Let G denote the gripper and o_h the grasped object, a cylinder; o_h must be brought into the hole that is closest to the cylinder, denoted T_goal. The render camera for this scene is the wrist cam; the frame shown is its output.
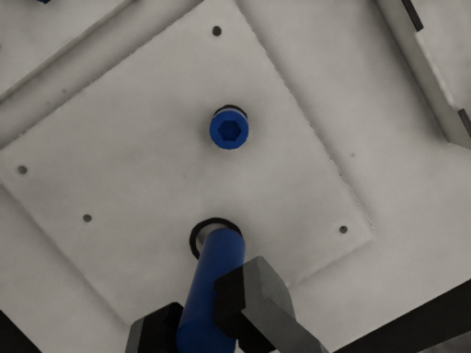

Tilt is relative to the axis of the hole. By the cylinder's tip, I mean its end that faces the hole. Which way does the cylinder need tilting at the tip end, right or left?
Left
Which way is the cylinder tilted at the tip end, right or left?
Right
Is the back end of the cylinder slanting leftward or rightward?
It slants leftward.
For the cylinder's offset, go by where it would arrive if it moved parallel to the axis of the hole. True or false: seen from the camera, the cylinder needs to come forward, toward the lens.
False
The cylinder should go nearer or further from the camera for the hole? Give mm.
Further, 3 mm.
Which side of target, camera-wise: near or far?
Near.
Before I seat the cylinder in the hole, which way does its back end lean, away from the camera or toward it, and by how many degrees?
Away from the camera, by 4 degrees.
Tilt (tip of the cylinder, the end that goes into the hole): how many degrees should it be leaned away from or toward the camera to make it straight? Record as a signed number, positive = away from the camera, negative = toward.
4°
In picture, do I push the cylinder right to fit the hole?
No
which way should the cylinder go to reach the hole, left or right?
left
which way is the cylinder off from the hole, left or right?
right
